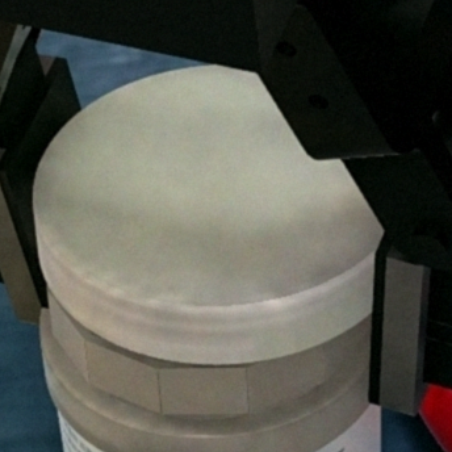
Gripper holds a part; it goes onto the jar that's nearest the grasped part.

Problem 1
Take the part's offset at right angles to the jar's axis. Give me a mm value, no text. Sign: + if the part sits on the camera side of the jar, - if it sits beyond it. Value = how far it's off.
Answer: -0.6
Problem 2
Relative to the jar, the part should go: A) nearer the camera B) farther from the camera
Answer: A
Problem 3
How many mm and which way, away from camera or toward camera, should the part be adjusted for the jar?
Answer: 0.6 mm toward the camera.
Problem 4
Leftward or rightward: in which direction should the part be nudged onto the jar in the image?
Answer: Leftward
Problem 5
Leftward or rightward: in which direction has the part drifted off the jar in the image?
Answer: Rightward
